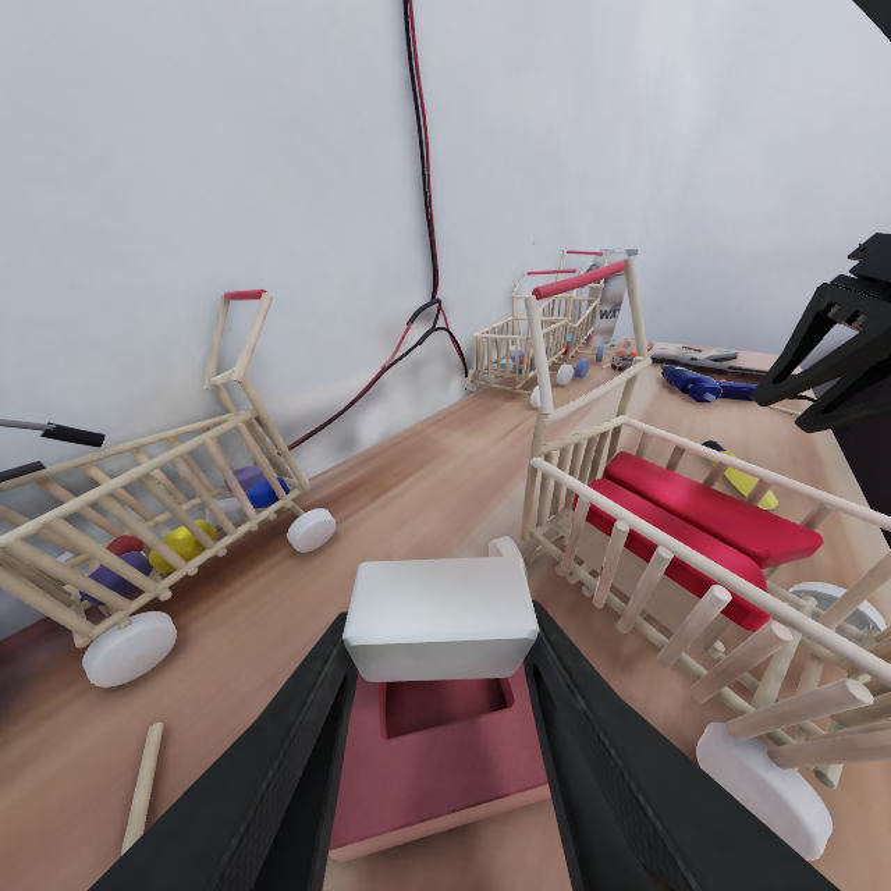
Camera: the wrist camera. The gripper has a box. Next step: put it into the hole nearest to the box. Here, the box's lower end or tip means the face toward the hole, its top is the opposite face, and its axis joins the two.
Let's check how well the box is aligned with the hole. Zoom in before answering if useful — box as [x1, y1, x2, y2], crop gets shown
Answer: [300, 490, 600, 790]
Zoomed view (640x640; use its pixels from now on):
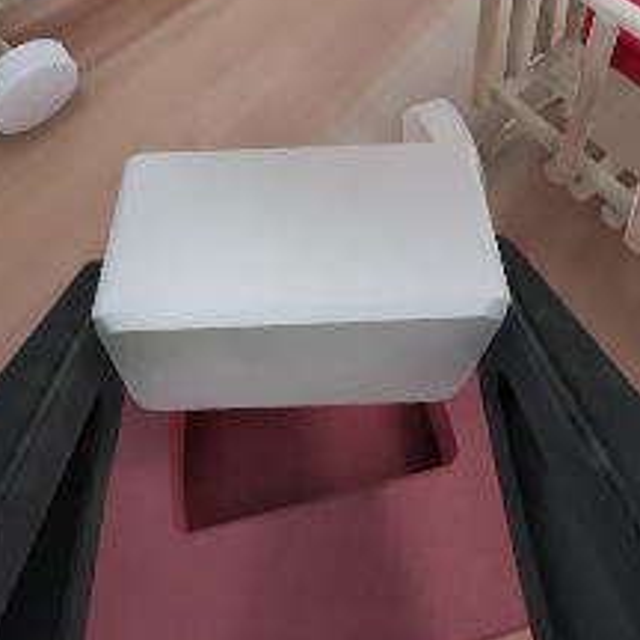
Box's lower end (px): (301, 323)

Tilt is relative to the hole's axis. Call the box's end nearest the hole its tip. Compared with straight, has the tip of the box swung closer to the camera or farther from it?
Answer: farther

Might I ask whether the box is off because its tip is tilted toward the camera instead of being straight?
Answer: No
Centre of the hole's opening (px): (308, 417)
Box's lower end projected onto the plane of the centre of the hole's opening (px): (309, 417)
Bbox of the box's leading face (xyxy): [144, 246, 460, 416]

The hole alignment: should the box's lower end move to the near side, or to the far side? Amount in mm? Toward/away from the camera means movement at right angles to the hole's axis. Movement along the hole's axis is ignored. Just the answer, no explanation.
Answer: Far side, 0.1 mm

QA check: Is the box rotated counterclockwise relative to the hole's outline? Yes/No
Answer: No
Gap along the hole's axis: 35.6 mm
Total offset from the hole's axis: 0.3 mm
